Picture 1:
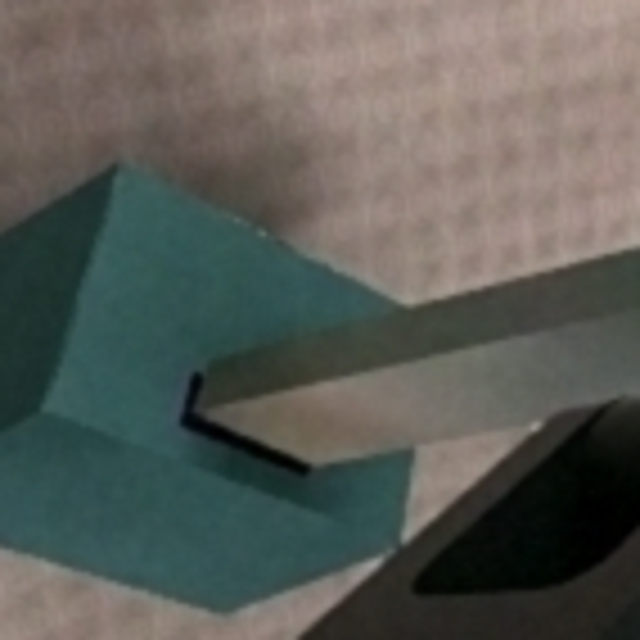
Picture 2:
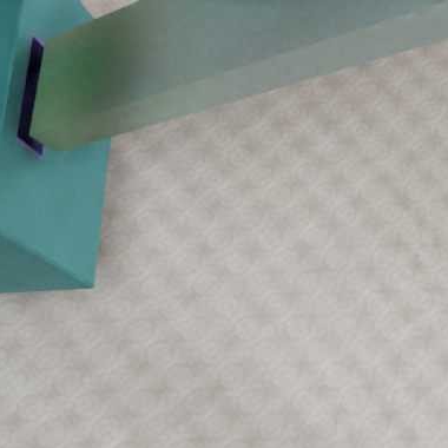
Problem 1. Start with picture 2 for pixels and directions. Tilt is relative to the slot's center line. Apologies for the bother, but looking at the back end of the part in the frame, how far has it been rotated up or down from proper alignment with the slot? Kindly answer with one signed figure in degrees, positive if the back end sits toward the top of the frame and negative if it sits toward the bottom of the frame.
+6°
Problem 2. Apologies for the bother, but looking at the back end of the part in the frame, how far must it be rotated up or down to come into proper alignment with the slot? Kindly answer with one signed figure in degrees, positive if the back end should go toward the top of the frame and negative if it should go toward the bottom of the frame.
-6°
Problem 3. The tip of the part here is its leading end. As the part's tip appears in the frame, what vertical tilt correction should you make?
Tip tilted up
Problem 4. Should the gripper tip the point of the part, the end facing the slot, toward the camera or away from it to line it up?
Toward the camera
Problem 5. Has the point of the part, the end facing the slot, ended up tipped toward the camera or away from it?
Away from it
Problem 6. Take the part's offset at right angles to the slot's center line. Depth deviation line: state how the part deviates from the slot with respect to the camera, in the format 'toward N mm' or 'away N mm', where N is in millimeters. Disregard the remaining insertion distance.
away 0.7 mm
